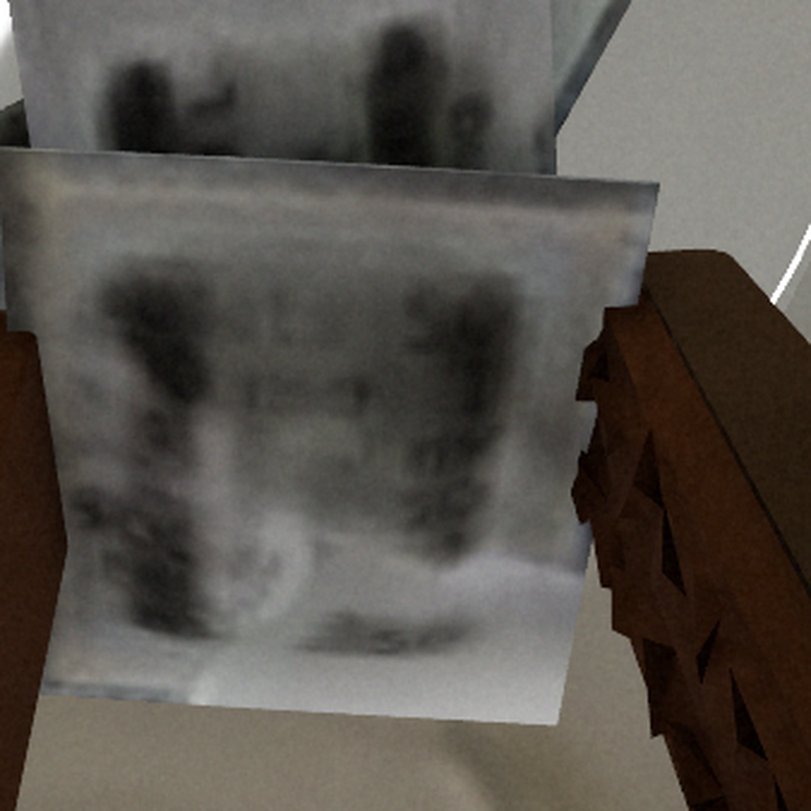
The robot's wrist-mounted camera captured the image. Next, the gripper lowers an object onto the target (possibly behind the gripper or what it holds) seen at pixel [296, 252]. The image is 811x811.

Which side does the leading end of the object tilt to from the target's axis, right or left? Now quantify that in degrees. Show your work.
Leading end at (307, 440)
10 mm back along its center line: (315, 599)
If it were straight, that would be at (310, 571)
The difference has a component of 4.4 px right
At about 25.07 px/mm, that's 4.4 / 25.07 = 0.2 mm
Its back end leans asin(0.2 / 10) = 1° that way, so its leading end points left
Answer: left, 1 deg

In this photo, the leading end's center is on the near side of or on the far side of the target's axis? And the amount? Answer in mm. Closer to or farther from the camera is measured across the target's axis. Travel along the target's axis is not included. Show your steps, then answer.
Leading end at (307, 440), target at (296, 252)
Gap along the axis ≈ 6.7 mm
Pushed straight on, it lands at (306, 371)
Its miss has a component of 118.4 px to the far side
Scale that way ≈ 18.2 px/mm
Offset = 118.4 / 18.2 = 6.5 mm
Answer: far side, 6.5 mm

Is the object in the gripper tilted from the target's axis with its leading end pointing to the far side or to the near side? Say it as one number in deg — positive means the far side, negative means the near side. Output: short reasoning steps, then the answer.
If it were straight, the object would be seen about 31° from end-on
It's seen about 39° from end-on
Its back end leans 39 - 31 = 8° to the far side, so its leading end points to the near side
Answer: -8
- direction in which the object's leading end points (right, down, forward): [0.01, -0.44, 0.90]
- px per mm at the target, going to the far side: 18.7
